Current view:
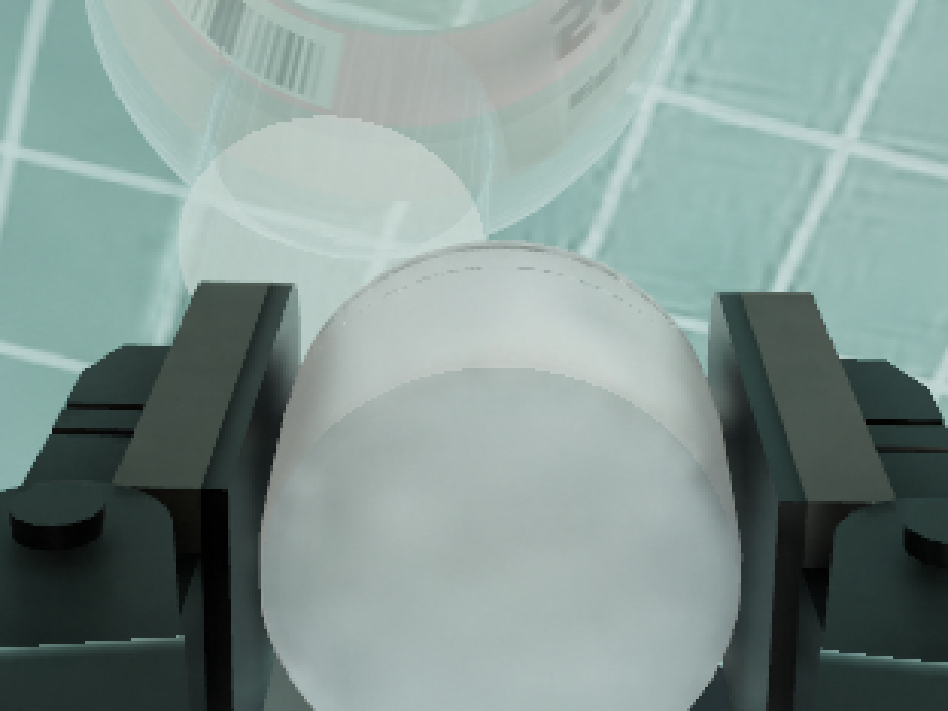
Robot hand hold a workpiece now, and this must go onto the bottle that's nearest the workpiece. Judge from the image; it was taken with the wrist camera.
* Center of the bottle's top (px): x=332, y=253
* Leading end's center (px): x=501, y=439
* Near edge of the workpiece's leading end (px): x=524, y=240
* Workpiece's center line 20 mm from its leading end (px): x=499, y=579
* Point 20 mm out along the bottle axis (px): x=309, y=389
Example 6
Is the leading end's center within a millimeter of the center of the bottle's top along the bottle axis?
No
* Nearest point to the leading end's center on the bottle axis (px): x=297, y=460
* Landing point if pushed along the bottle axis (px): x=507, y=233
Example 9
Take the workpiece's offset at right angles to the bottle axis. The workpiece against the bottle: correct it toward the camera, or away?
away
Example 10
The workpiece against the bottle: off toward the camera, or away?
toward the camera
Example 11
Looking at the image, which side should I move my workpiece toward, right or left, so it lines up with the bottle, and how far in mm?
Left, 14.4 mm
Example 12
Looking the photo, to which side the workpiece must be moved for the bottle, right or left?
Left
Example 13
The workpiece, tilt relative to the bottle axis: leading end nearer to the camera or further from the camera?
Further
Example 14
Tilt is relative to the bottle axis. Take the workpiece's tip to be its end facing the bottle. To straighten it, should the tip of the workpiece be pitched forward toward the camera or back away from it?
The tip should be pitched forward toward the camera.
